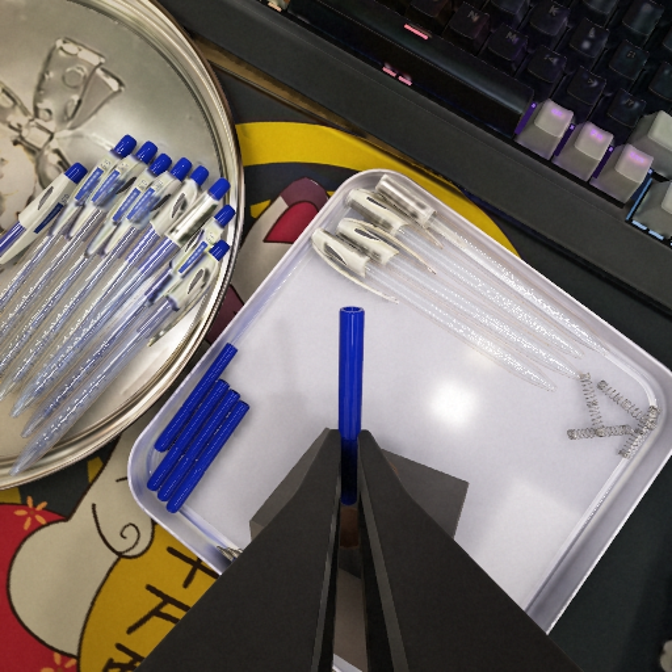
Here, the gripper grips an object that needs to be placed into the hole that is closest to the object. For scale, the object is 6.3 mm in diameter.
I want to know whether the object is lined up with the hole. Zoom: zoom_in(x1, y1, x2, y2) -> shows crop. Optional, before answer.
zoom_in(240, 400, 450, 610)
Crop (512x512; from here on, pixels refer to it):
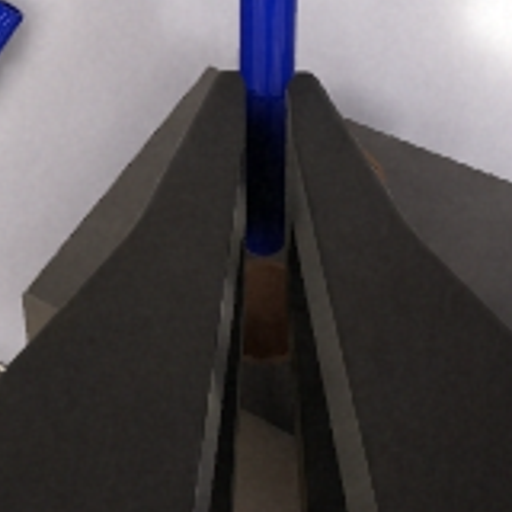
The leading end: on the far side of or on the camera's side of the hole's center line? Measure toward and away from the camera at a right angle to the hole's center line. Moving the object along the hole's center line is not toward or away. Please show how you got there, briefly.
Leading end at (263, 243), hole at (261, 309)
Gap along the axis ≈ 8.3 mm
Pushed straight in, it lands at (260, 289)
Its miss has a component of 19.3 px away from the camera
Scale that way ≈ 7.48 px/mm
Offset = 19.3 / 7.48 = 2.6 mm
Answer: far side
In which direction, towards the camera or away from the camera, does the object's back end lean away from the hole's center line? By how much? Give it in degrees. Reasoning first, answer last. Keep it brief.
If it were straight, the object would be seen about 39° from end-on
It's seen about 49° from end-on
Its back end leans 49 - 39 = 10° away from the camera, so its leading end points towards the camera
Answer: away, 10°
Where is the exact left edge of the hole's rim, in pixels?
(210, 304)
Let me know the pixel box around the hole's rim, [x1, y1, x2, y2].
[210, 264, 313, 358]
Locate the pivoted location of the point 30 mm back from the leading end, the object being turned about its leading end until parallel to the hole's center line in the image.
(277, 43)
